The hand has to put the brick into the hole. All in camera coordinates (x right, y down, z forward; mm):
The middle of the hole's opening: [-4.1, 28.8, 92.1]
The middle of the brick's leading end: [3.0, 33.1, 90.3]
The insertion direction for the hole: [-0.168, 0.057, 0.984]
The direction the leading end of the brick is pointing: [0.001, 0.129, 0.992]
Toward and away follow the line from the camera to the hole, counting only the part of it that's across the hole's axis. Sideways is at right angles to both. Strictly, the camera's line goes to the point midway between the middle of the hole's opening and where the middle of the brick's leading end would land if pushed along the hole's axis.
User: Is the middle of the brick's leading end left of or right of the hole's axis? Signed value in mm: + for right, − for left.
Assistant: 3.6
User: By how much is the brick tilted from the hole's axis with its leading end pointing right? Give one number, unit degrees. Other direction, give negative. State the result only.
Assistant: 6
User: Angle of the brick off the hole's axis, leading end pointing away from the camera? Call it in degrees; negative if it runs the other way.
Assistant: 9
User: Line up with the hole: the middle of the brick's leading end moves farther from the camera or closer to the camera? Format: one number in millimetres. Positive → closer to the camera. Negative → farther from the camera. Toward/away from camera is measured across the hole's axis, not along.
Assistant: 7.2
